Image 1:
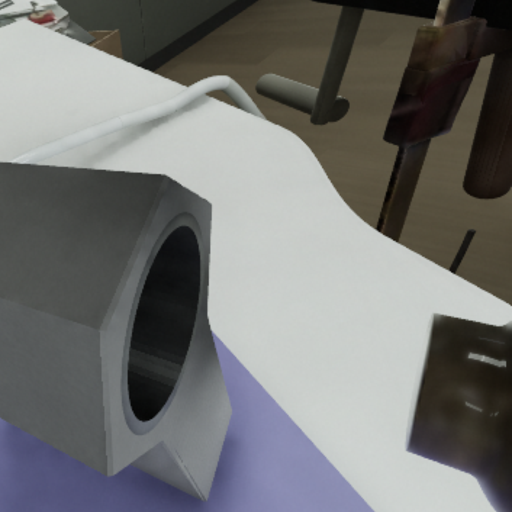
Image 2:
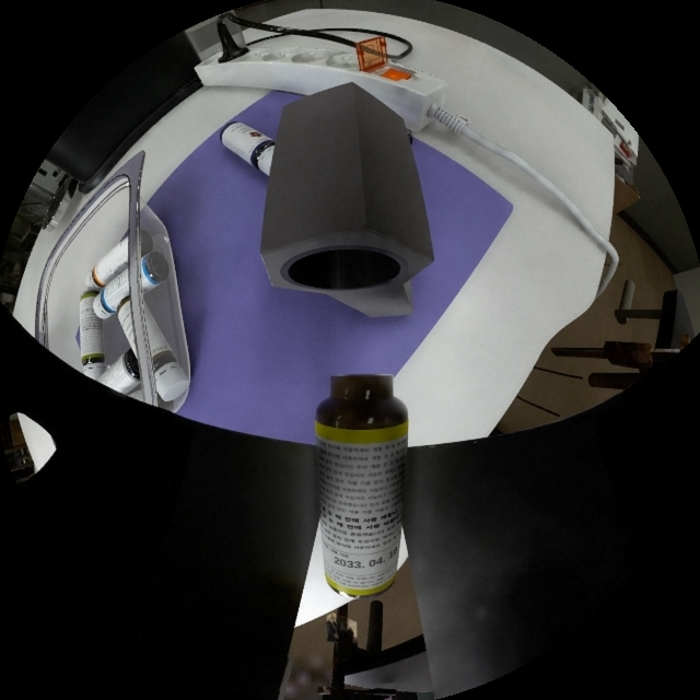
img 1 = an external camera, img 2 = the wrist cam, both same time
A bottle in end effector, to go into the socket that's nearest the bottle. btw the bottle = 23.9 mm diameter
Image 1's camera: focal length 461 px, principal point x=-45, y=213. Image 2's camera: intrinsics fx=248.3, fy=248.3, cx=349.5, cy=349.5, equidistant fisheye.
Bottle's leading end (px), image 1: x=419, y=380
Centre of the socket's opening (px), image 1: x=169, y=322
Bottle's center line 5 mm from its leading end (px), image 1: x=484, y=399
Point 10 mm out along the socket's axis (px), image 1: x=247, y=345
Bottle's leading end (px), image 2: x=361, y=375
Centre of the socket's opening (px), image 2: x=344, y=273
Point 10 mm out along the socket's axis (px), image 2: x=345, y=310
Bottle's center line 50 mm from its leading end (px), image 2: x=361, y=536
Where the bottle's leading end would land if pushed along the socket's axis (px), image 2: x=357, y=274
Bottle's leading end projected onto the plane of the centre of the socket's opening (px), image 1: x=177, y=315

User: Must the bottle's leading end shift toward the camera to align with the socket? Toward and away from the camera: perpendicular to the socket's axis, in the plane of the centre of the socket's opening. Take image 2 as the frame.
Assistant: Yes

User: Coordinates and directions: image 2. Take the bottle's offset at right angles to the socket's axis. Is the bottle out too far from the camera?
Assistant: Yes

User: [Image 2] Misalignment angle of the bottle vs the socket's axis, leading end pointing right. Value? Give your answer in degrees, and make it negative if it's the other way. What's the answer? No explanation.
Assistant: 2

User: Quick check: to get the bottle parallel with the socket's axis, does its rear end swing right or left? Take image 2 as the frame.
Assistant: Right

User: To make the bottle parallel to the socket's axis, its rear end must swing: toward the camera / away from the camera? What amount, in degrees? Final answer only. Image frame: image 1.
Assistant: Away, 2°
